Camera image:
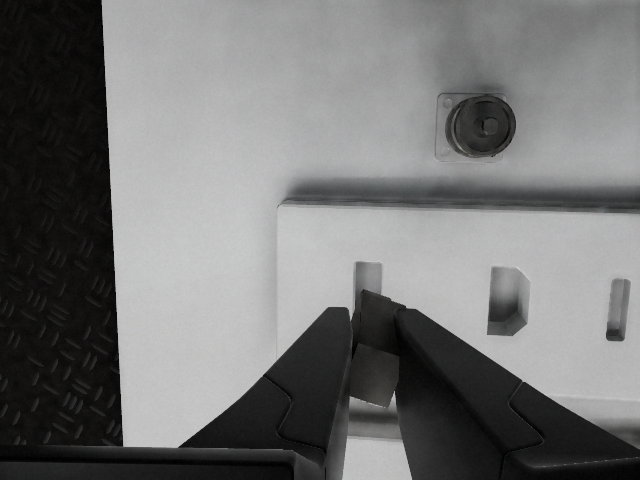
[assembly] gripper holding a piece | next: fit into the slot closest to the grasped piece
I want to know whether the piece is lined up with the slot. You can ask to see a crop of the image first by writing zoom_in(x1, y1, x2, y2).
zoom_in(270, 230, 450, 410)
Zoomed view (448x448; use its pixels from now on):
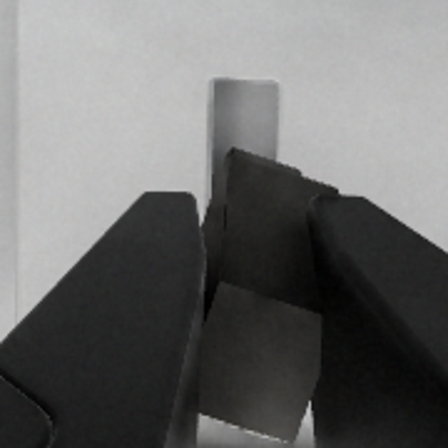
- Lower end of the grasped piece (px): [231, 254]
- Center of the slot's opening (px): [241, 167]
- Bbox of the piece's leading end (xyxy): [163, 146, 301, 360]
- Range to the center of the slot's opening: 15.6 cm
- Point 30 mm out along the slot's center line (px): [229, 258]
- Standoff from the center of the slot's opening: 29 mm
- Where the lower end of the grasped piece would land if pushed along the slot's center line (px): [242, 168]
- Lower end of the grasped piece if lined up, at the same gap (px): [230, 253]
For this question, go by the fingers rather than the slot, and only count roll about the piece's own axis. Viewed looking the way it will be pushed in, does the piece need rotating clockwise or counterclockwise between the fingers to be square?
counterclockwise
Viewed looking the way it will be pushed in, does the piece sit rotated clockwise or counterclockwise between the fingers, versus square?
clockwise
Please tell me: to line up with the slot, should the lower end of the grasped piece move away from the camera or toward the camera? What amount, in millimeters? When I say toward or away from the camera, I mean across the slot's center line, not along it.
0 mm
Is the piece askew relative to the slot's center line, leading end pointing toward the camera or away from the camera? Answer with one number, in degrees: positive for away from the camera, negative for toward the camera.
2
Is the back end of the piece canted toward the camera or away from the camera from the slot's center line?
Toward
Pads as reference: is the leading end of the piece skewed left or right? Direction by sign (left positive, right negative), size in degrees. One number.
0
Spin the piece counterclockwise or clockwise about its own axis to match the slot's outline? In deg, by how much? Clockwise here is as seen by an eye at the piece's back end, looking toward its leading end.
Counterclockwise, 18°
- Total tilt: 7°
